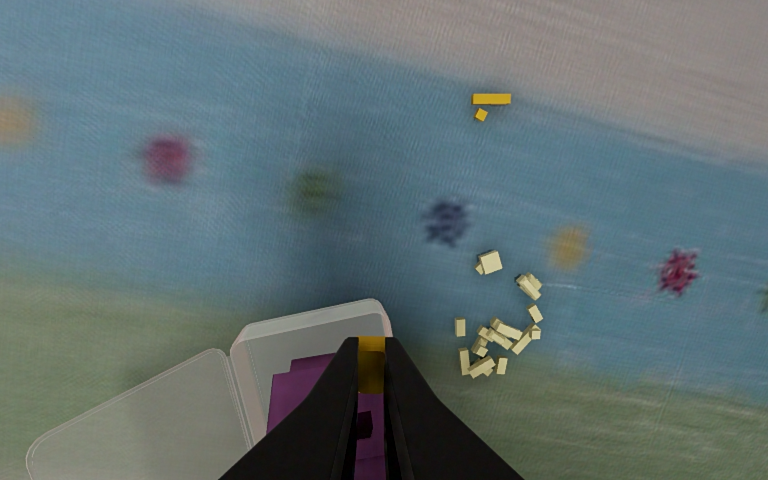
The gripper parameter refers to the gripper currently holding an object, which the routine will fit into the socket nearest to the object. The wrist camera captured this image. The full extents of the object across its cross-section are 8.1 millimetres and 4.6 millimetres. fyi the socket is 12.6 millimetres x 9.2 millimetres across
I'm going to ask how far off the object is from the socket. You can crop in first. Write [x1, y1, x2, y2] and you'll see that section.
[280, 290, 470, 480]
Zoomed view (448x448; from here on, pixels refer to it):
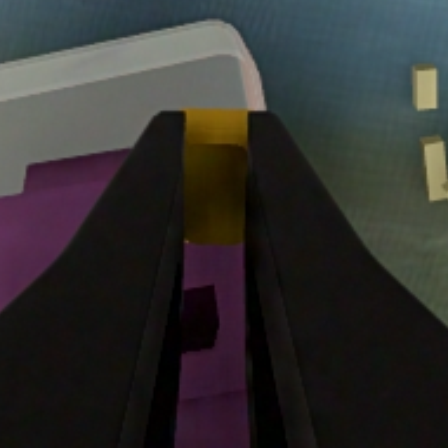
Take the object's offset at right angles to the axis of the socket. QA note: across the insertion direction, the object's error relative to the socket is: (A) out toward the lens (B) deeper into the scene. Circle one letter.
A
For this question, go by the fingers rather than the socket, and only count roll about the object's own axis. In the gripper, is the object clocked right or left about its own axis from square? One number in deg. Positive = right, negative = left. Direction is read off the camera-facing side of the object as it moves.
-1
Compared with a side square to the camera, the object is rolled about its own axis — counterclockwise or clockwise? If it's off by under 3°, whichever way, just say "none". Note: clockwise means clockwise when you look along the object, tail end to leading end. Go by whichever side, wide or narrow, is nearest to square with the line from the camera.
none
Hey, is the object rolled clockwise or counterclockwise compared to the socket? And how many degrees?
clockwise, 8°
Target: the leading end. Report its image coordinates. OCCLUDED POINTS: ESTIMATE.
(214, 233)
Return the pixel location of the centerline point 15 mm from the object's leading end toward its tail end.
(216, 132)
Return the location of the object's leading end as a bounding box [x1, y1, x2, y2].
[178, 216, 250, 249]
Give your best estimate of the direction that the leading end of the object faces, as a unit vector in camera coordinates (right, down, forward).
[-0.03, 0.88, 0.48]
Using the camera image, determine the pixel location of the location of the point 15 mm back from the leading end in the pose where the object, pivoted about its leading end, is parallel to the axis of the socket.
(201, 133)
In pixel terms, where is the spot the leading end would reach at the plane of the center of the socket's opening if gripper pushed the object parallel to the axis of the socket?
(229, 339)
